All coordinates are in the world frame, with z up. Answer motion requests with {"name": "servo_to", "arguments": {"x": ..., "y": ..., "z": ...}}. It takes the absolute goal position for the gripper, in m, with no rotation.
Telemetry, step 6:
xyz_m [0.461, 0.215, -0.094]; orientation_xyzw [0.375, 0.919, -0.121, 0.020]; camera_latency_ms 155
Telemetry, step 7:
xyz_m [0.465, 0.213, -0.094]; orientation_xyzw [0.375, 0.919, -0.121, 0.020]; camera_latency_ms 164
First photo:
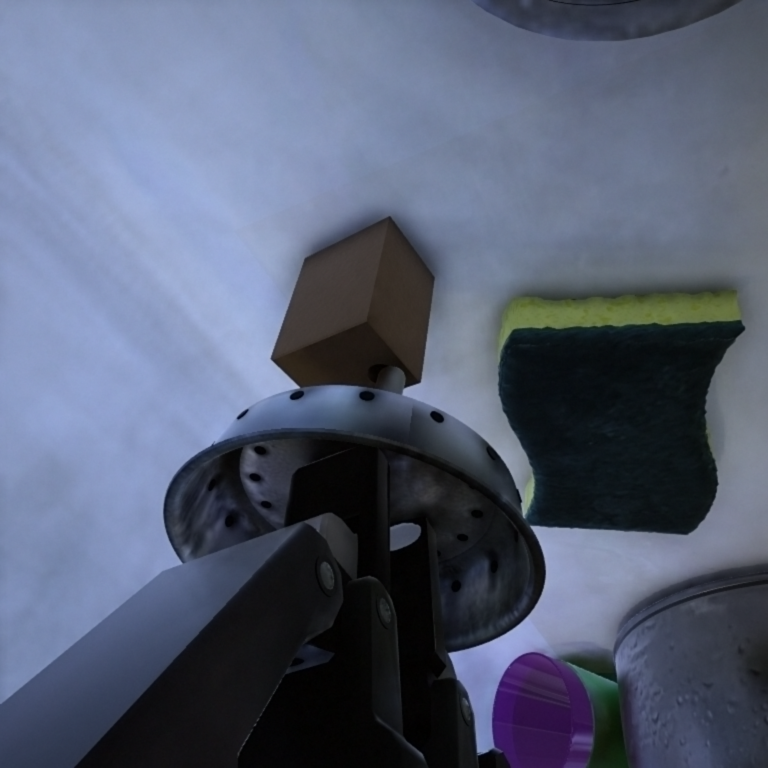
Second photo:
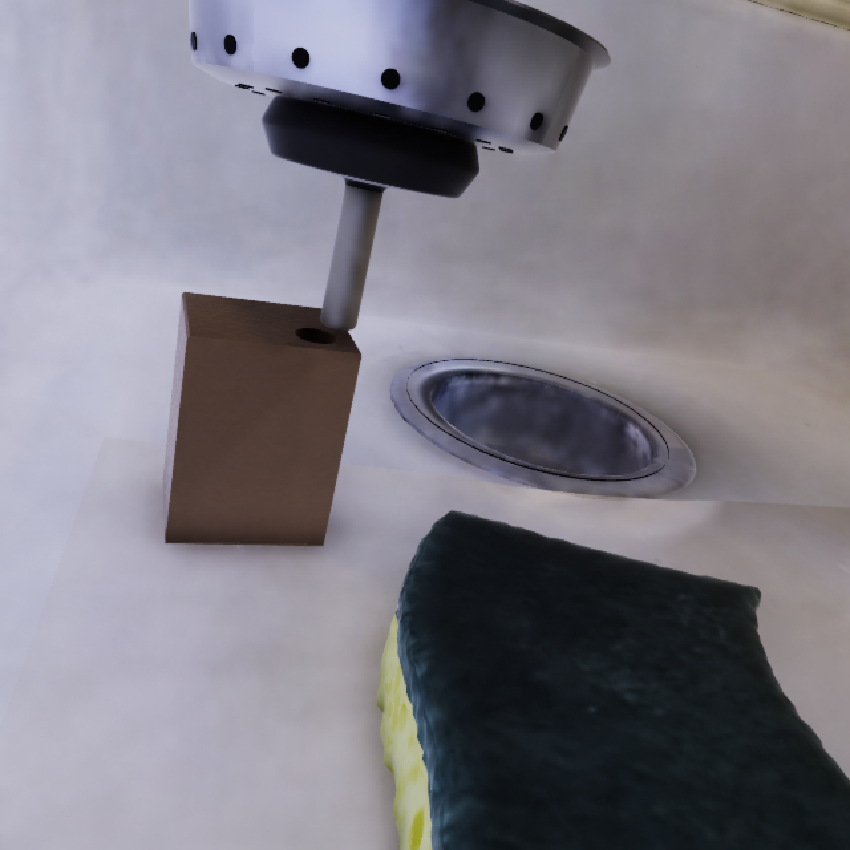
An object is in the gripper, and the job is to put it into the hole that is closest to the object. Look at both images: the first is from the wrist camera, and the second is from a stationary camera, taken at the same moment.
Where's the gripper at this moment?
[0.465, 0.213, -0.094]
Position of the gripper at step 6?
[0.461, 0.215, -0.094]
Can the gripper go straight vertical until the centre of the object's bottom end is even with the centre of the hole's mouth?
{"name": "servo_to", "arguments": {"x": 0.465, "y": 0.213, "z": -0.096}}
